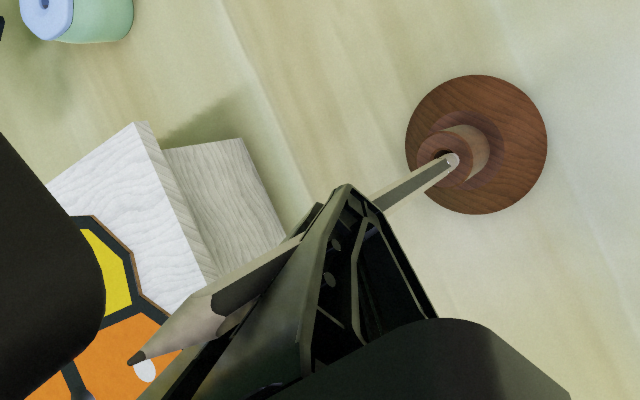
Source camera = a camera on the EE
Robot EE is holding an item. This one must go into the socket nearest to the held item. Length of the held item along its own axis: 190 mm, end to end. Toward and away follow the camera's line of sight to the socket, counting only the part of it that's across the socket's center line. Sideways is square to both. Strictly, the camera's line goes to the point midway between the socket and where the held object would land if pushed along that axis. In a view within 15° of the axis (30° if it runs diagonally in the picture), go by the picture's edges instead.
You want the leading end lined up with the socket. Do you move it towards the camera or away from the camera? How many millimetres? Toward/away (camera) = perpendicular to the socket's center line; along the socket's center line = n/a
4.5 mm away
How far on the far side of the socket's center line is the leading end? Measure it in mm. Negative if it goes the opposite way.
-4.5
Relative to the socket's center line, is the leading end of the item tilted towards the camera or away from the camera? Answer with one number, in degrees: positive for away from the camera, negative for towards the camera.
1
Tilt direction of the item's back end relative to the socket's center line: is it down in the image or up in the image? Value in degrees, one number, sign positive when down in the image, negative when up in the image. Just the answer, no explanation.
1
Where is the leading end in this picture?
(452, 160)
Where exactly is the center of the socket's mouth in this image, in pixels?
(442, 160)
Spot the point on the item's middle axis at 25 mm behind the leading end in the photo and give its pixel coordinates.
(438, 168)
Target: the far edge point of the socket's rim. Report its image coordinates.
(432, 165)
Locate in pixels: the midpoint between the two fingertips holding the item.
(341, 215)
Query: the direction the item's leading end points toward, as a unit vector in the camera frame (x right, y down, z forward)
[0.43, -0.20, 0.88]
